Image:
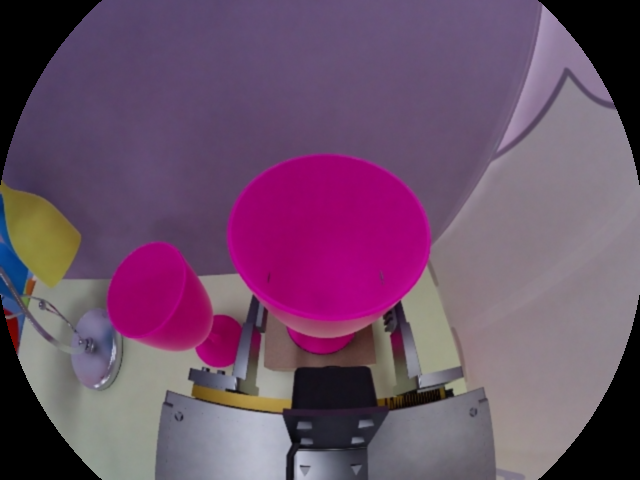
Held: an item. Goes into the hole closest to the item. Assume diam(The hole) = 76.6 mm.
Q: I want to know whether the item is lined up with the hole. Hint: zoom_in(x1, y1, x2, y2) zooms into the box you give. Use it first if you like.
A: zoom_in(180, 120, 430, 370)
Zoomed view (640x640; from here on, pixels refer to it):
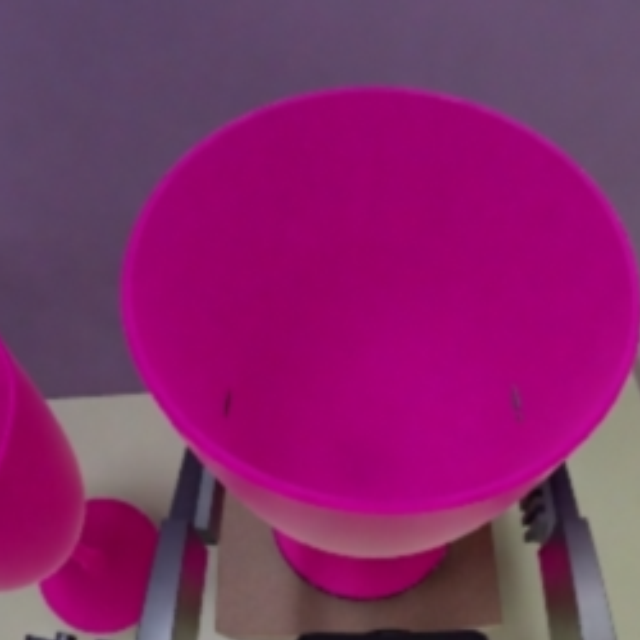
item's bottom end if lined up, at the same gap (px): [363, 508]
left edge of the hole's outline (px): [272, 498]
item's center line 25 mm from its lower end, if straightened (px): [366, 488]
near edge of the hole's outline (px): [351, 600]
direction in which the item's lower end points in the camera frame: [-0.01, 0.55, 0.84]
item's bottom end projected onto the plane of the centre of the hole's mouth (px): [363, 510]
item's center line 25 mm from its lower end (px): [365, 493]

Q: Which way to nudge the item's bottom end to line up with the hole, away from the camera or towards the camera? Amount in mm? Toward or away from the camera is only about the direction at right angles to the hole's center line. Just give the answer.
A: 0 mm

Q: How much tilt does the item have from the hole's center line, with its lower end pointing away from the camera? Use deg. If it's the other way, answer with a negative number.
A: 4

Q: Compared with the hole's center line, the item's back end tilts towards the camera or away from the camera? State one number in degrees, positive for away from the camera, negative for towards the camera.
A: -4
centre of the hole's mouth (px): [363, 511]
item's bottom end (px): [363, 508]
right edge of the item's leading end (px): [455, 517]
